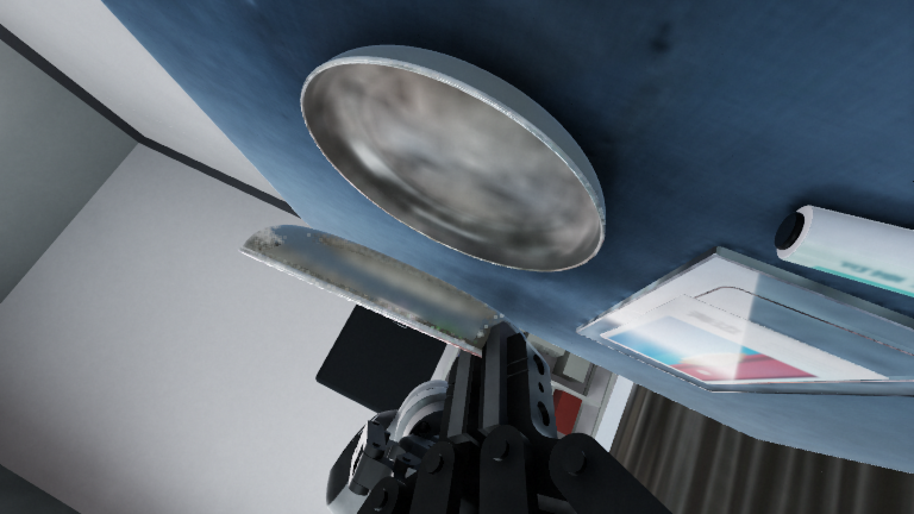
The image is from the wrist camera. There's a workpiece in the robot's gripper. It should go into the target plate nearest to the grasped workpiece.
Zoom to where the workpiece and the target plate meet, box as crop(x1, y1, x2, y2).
crop(170, 0, 680, 510)
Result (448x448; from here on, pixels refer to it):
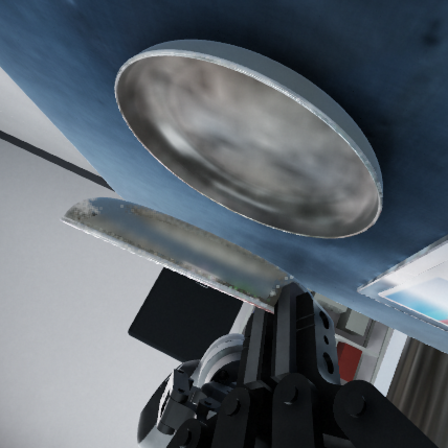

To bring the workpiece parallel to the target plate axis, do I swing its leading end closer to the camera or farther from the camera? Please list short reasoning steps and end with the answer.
If it were straight, the workpiece would be seen about 80° from end-on
It's seen about 84° from end-on
Its back end leans 84 - 80 = 4° farther from the camera, so its leading end points closer to the camera
Answer: Farther

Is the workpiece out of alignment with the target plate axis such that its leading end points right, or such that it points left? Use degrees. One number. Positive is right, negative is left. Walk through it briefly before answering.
Leading end at x=207, y=245
10 mm back along its center line: x=200, y=262
If it were straight, that would be at x=199, y=262
The difference has a component of 1.0 px right
At about 1.89 px/mm, that's 1.0 / 1.89 = 0.5 mm
Its back end leans asin(0.5 / 10) = 3° that way, so its leading end points left
Answer: -3

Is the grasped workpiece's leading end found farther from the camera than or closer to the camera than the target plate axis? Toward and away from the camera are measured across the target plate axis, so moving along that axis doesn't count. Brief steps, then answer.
Leading end at x=207, y=245, target plate at x=242, y=171
Gap along the axis ≈ 36.8 mm
Pushed straight in, it lands at x=238, y=188
Its miss has a component of 17.1 px farther from the camera
Scale that way ≈ 0.71 px/mm
Offset = 17.1 / 0.71 = 24.1 mm
Answer: Farther

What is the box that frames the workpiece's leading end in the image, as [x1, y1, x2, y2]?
[106, 194, 306, 286]

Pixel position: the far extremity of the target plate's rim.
x=224, y=206

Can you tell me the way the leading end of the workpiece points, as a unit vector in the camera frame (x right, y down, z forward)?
[0.39, -0.90, 0.21]

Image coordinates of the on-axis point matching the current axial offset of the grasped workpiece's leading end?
x=207, y=235
